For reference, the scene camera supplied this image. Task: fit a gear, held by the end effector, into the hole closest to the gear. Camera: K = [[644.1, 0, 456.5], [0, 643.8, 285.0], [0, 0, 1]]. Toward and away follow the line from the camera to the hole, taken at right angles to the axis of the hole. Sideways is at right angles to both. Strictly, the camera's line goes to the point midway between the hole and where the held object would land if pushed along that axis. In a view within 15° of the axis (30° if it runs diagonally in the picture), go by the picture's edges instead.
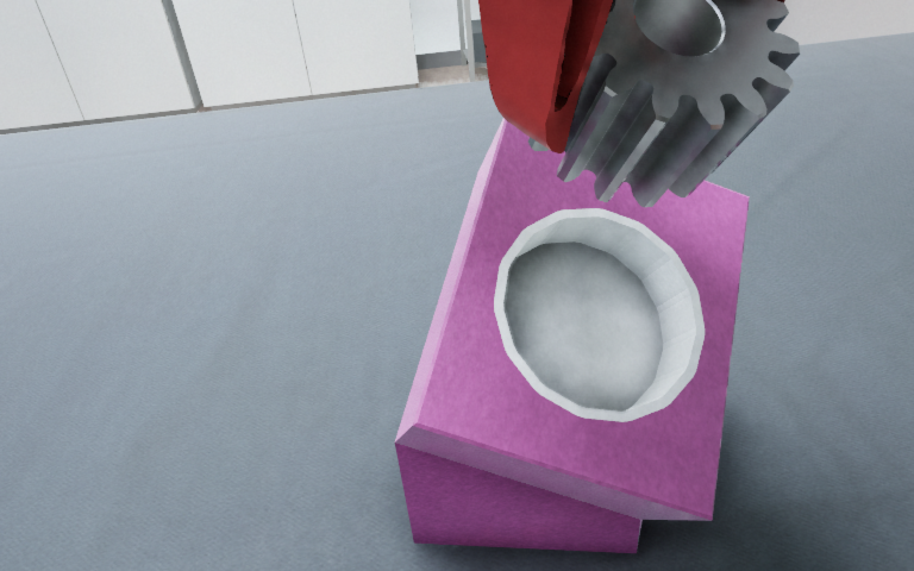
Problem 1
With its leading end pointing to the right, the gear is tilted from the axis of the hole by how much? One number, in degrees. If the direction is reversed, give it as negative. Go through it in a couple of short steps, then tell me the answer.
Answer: Leading end at [620, 114]
20 mm back along its center line: [664, 41]
If it were straight, that would be at [671, 46]
The difference has a component of 8.0 px to the left
At about 5.85 px/mm, that's 8.0 / 5.85 = 1.4 mm
Its back end leans asin(1.4 / 20) = 4° that way, so its leading end points to the right
Answer: 4
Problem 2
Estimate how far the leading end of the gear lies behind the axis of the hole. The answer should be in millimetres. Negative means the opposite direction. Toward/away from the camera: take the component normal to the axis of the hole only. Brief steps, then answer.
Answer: Leading end at [620, 114], hole at [602, 308]
Gap along the axis ≈ 28.4 mm
Pushed straight in, it lands at [568, 182]
Its miss has a component of 68.4 px away from the viewer
Scale that way ≈ 3.7 px/mm
Offset = 68.4 / 3.7 = 18.5 mm
Answer: 18.5
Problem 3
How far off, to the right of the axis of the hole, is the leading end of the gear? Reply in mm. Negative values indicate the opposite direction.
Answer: -26.0
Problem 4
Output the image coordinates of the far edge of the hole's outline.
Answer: [659, 246]
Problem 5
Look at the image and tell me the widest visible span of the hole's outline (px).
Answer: 205
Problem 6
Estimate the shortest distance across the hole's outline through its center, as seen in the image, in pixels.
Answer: 178
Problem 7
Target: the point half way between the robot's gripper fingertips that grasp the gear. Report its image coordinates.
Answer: [647, 102]
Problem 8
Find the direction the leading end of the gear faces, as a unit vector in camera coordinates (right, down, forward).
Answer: [-0.15, 0.37, 0.92]
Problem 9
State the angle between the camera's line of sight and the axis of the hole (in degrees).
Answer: 30
